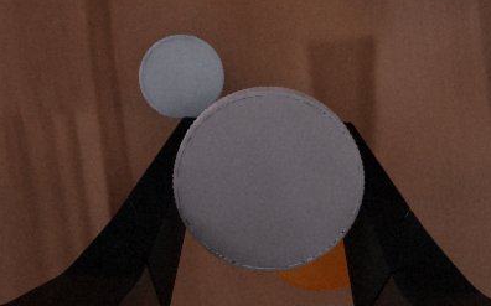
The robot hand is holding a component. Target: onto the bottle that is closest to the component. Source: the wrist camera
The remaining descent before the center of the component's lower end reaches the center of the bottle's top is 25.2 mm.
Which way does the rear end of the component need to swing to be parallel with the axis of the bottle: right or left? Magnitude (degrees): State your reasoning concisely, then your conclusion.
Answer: Leading end at (267, 176)
10 mm back along its center line: (268, 190)
If it were straight, that would be at (273, 183)
The difference has a component of 4.4 px left
At about 4.31 px/mm, that's 4.4 / 4.31 = 1.0 mm
Its rear end leans asin(1.0 / 10) = 6° that way, so its leading end points right
So: Right, 6 degrees
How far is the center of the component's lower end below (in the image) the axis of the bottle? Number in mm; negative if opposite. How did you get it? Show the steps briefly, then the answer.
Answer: Leading end at (267, 176), bottle at (323, 225)
Gap along the axis ≈ 25.2 mm
Pushed straight on, it lands at (255, 162)
Its miss has a component of 63.6 px up in the image
Scale that way ≈ 3.26 px/mm
Offset = 63.6 / 3.26 = 19.5 mm
So: -19.5
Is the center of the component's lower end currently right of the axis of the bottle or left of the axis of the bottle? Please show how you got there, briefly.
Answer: Leading end at (267, 176), bottle at (323, 225)
Gap along the axis ≈ 25.2 mm
Pushed straight on, it lands at (255, 162)
Its miss has a component of 67.9 px left
Scale that way ≈ 3.23 px/mm
Offset = 67.9 / 3.23 = 21.0 mm
So: Left
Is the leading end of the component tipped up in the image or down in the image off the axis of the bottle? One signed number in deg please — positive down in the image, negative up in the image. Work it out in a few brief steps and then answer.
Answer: Leading end at (267, 176)
10 mm back along its center line: (268, 190)
If it were straight, that would be at (273, 183)
The difference has a component of 7.6 px down in the image
At about 4.33 px/mm, that's 7.6 / 4.33 = 1.8 mm
Its rear end leans asin(1.8 / 10) = 10° that way, so its leading end points up in the image
So: -10
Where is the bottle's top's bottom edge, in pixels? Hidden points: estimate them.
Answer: (322, 292)
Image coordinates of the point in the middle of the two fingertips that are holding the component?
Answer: (265, 131)
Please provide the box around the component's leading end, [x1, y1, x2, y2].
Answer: [175, 85, 359, 260]
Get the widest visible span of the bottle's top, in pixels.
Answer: 135 px
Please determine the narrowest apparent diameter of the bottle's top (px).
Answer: 129 px
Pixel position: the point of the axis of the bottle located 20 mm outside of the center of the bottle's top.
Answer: (342, 245)
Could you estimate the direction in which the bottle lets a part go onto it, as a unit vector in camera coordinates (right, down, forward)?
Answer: [-0.08, -0.02, 1.00]
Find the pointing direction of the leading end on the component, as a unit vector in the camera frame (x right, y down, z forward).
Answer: [0.03, -0.19, 0.98]
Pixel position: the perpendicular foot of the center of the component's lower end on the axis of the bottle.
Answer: (348, 251)
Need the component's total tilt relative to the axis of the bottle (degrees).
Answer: 12 degrees
